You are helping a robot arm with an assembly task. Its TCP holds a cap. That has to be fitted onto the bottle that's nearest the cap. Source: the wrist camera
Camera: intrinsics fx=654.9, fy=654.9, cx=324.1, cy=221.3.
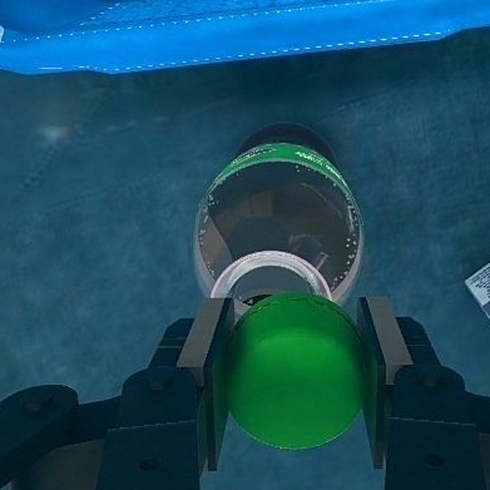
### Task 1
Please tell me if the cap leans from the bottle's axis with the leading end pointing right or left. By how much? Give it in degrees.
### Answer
left, 1°
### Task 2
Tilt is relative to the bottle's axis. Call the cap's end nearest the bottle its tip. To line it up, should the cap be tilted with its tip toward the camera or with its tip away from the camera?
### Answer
Tilt it 6° with its tip away from the camera.
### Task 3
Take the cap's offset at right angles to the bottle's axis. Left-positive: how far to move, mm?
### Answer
6.6 mm
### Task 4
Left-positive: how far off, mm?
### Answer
-6.6 mm
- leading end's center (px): [295, 351]
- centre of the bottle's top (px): [268, 336]
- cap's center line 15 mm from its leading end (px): [295, 388]
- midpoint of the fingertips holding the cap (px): [296, 346]
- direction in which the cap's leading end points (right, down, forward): [-0.05, -0.34, 0.94]
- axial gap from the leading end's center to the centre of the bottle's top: 8.5 mm
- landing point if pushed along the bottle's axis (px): [295, 336]
